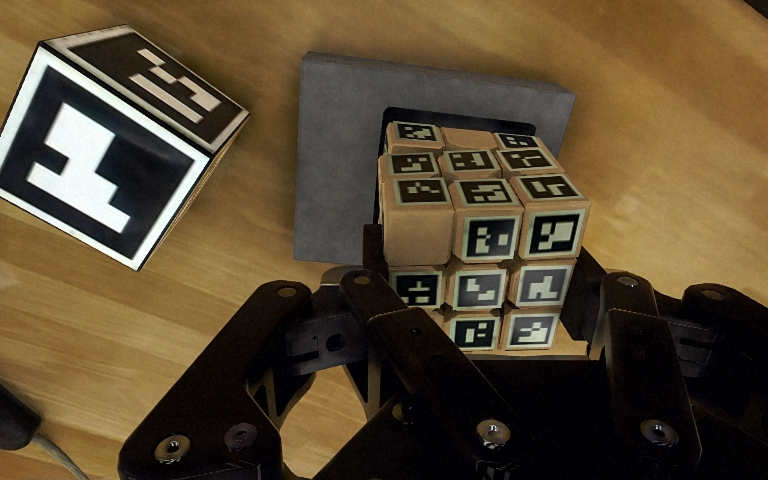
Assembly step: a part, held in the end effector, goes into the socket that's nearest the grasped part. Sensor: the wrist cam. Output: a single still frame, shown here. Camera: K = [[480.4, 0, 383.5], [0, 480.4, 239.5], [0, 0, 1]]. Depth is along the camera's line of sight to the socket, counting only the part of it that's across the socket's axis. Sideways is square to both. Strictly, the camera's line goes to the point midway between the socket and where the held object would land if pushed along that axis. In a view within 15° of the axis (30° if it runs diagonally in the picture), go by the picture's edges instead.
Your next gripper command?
Swing the part's rear end 3 degrees right and 6 degrees toward the camera, pivoting on its leading end. Then slide it straight in.

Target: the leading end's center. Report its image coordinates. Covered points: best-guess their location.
(451, 195)

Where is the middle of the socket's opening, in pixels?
(448, 187)

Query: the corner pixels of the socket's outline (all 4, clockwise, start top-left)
(384, 105), (539, 124), (501, 257), (366, 244)

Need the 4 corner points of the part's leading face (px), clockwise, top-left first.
(387, 119), (543, 135), (504, 258), (372, 247)

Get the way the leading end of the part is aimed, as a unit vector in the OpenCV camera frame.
[-0.01, -0.58, 0.82]

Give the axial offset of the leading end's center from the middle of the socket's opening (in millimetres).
9.9 mm

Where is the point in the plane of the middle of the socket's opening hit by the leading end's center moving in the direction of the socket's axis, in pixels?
(447, 185)

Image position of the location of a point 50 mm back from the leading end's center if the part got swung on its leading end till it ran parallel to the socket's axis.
(476, 261)
